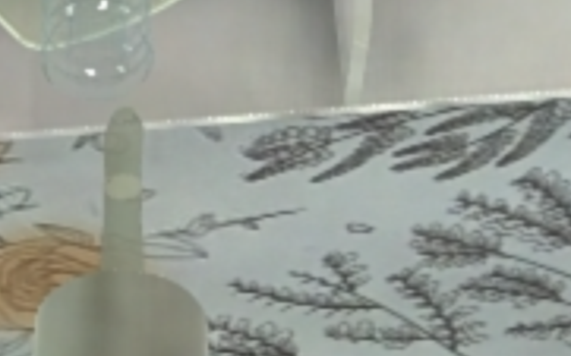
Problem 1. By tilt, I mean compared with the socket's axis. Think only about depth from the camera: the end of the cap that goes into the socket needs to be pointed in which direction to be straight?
Toward the camera
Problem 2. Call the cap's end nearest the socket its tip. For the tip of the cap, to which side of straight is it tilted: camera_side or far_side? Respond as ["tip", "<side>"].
["tip", "far_side"]
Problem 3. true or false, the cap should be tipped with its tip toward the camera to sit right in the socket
true
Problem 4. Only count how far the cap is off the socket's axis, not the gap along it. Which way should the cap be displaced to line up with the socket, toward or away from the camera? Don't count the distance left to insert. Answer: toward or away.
toward
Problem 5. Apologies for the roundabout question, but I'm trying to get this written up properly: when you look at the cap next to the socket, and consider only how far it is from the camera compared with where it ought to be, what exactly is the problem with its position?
It's too far from the camera
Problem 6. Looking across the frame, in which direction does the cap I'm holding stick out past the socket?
To the right.
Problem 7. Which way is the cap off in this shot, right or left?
It's off to the right.
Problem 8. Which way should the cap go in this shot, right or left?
It should go left.
